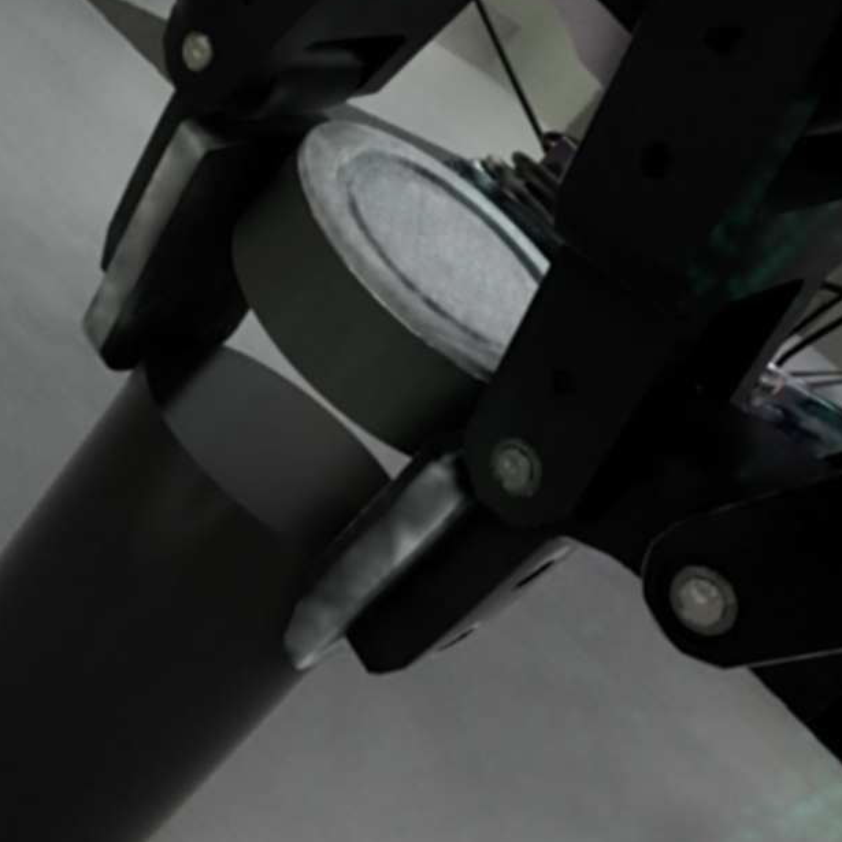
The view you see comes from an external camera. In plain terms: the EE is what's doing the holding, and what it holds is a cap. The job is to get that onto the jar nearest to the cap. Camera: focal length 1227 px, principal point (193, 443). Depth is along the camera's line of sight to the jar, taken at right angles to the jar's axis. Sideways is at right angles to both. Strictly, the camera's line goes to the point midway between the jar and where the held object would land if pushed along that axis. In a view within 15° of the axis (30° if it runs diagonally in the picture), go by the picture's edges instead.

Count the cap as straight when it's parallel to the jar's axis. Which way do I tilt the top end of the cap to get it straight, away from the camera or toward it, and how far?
Away from the camera, 10 degrees
